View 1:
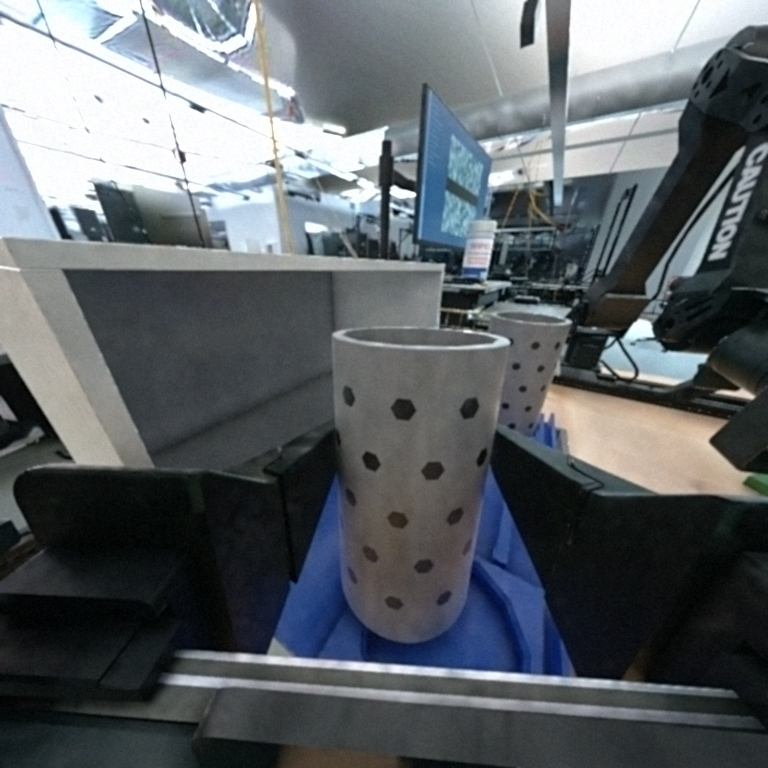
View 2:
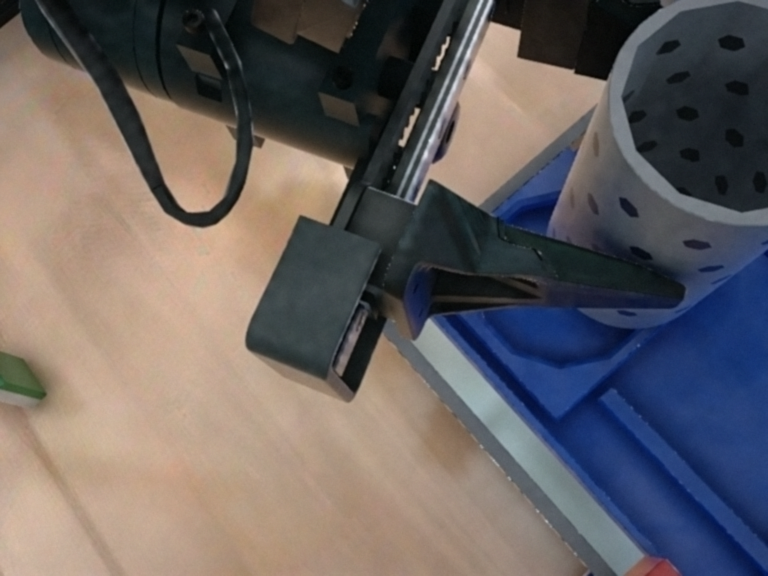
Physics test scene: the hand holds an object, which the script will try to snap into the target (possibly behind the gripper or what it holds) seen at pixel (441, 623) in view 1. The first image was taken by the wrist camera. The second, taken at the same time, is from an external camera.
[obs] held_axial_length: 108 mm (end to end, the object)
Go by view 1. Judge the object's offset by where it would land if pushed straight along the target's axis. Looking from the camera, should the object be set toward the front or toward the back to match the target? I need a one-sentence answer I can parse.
It should be set toward the front.

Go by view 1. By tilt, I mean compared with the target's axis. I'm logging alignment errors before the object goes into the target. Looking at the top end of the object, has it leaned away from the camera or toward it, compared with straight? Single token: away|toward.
away

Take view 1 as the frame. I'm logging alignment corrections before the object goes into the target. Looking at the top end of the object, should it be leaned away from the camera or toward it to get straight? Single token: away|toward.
toward

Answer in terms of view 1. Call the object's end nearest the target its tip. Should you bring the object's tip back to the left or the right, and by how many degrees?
The left, 3°

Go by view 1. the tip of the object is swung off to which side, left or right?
right

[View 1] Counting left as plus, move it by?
-20.0 mm

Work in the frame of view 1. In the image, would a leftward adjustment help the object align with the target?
No
